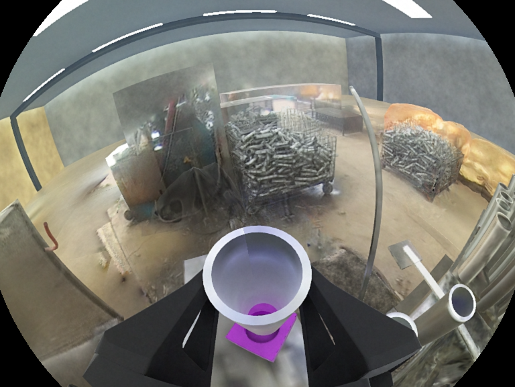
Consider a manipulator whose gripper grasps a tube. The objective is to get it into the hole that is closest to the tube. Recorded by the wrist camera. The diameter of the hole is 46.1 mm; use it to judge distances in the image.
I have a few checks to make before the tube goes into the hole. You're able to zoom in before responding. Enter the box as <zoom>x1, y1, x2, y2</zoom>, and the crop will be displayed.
<zoom>190, 210, 350, 370</zoom>
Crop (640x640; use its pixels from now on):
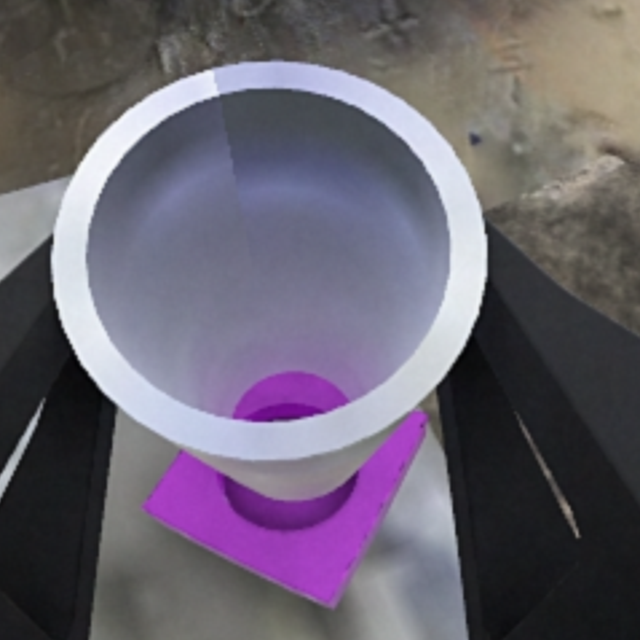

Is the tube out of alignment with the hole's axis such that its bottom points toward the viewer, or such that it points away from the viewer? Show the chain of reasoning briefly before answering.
Bottom at (293, 429)
50 mm back along its center line: (290, 406)
If it were straight, that would be at (272, 368)
The difference has a component of 40.2 px toward the viewer
At about 3.63 px/mm, that's 40.2 / 3.63 = 11.1 mm
Its top leans asin(11.1 / 50) = 13° that way, so its bottom points away from the viewer
Answer: away

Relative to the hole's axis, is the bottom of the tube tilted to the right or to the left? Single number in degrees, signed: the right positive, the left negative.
-1
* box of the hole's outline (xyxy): [216, 403, 358, 530]
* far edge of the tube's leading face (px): (269, 364)
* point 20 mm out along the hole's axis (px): (280, 448)
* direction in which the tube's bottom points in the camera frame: [0.04, 0.70, 0.72]

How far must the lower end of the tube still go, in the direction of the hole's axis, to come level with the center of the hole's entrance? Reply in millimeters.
Hard to tell from this far: about 6 to 33 mm. A closer look would help.
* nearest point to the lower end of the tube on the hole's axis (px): (278, 445)
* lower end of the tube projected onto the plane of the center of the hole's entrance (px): (301, 451)
